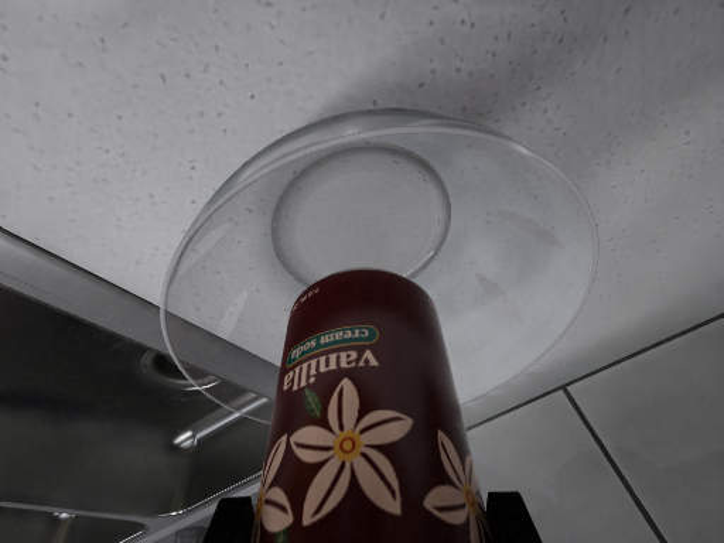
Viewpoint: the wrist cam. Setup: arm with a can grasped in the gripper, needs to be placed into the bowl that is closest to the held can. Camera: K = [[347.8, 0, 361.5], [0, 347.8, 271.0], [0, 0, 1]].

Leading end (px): (363, 308)
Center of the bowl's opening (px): (391, 336)
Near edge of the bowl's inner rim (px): (349, 140)
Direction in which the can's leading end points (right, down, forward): [-0.02, -0.67, 0.74]
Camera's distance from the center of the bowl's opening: 17.1 cm
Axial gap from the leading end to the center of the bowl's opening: 6.6 mm
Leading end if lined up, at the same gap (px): (394, 347)
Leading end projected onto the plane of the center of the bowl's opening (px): (360, 296)
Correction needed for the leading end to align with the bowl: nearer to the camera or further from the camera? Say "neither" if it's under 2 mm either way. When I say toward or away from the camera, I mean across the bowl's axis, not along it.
Further
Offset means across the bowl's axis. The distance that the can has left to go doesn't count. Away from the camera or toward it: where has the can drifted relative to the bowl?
Toward it
